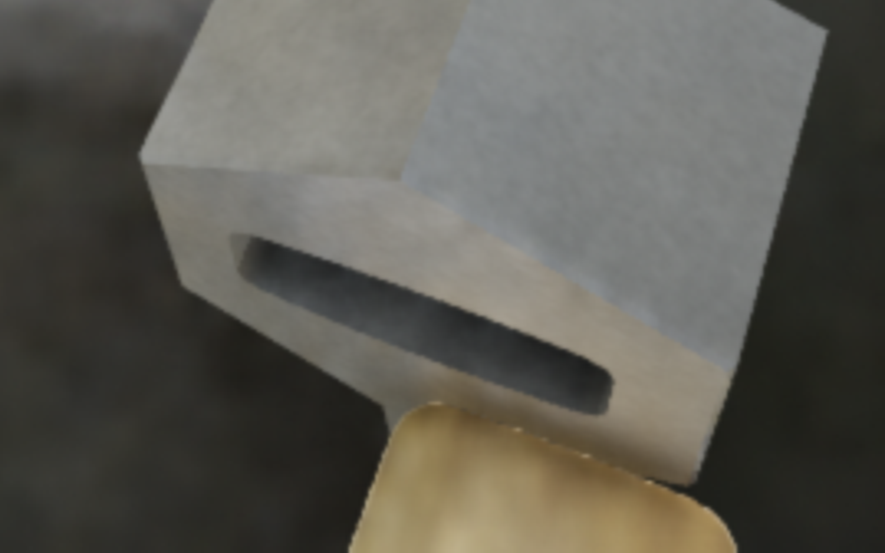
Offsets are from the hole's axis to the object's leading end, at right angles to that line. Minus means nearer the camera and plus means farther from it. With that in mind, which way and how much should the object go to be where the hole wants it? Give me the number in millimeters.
-13 mm
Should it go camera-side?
Yes.
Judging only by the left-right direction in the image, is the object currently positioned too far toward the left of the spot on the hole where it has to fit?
No
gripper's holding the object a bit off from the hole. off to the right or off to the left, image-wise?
to the right
